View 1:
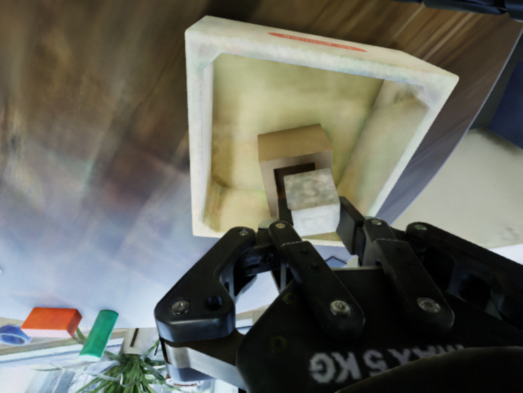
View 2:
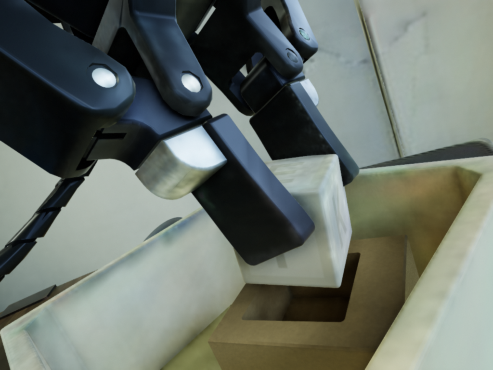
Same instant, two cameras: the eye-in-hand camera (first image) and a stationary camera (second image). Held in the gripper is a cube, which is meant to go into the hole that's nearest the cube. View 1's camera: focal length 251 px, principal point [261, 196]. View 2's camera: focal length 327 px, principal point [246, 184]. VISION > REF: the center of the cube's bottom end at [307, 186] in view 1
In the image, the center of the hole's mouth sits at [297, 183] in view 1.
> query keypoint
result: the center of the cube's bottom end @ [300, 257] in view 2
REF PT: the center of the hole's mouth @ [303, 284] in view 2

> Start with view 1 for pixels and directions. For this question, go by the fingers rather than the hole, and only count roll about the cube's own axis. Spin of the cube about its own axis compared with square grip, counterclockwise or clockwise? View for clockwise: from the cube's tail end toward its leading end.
Counterclockwise
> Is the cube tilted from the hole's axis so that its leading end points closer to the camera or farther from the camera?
Closer
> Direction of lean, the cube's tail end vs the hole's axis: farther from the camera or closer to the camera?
Farther
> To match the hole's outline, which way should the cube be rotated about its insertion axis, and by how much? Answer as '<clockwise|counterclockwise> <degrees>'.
clockwise 2.3
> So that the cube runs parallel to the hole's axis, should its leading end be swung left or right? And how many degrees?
2.2° left
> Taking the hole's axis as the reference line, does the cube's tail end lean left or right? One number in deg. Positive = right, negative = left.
-2.2
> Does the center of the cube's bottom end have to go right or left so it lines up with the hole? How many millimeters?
6.3 mm left
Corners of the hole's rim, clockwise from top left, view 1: [272, 169], [319, 161], [320, 196], [278, 203]
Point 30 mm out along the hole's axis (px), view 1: [304, 212]
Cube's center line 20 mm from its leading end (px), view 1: [312, 209]
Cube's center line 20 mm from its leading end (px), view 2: [288, 203]
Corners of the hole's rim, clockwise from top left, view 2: [276, 259], [361, 252], [344, 322], [240, 320]
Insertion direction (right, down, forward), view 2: [0.36, 0.90, 0.24]
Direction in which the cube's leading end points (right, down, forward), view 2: [0.25, 0.91, 0.32]
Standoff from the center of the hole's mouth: 6.1 mm
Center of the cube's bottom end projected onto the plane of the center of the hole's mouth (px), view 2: [306, 272]
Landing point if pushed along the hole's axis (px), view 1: [306, 181]
